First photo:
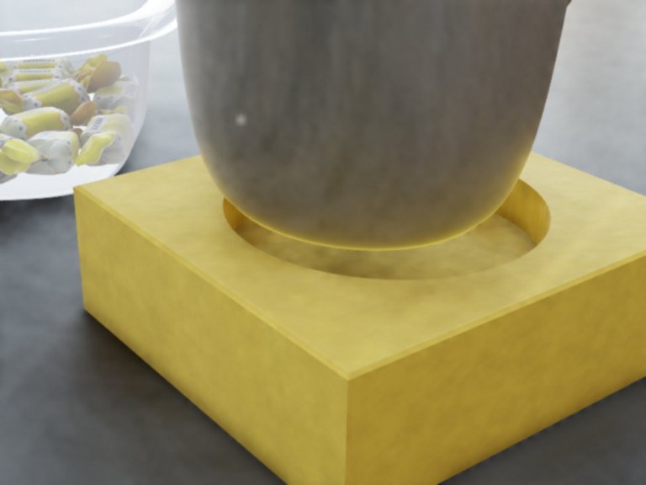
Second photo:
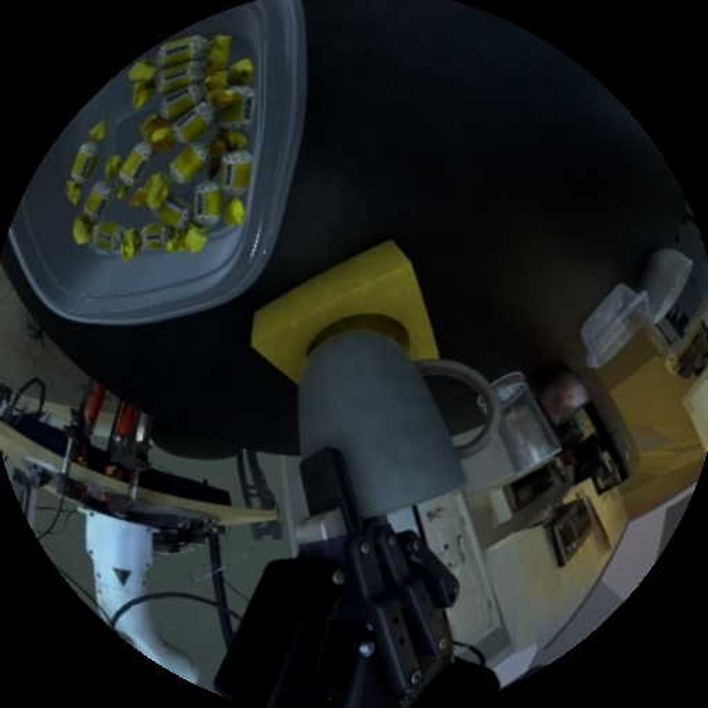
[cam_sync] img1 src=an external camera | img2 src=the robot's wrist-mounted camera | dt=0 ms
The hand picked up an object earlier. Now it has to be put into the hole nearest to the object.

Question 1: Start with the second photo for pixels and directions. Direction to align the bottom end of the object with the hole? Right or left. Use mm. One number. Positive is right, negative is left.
+6.8
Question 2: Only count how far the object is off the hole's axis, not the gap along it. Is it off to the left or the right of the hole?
left
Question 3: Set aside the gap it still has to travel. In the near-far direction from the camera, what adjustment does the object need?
Move it farther from the camera.
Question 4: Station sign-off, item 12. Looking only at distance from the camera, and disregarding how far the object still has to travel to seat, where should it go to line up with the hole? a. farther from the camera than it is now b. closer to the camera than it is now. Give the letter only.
a
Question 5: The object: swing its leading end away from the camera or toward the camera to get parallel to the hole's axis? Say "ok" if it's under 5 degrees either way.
ok
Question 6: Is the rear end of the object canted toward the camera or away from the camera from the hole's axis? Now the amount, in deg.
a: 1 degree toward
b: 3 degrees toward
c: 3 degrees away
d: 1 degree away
c
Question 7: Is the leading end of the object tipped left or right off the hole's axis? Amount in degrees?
left, 1 degree
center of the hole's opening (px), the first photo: (385, 203)
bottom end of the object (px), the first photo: (357, 188)
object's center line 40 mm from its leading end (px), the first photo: (368, 27)
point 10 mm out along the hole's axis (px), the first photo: (387, 165)
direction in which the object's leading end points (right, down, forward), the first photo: [-0.05, 0.88, 0.48]
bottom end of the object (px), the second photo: (351, 360)
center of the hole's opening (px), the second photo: (359, 355)
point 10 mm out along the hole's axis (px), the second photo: (362, 365)
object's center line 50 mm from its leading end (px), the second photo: (369, 423)
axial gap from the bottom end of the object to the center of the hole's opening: 4.4 mm
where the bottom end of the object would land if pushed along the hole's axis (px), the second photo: (350, 356)
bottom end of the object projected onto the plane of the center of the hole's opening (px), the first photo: (357, 205)
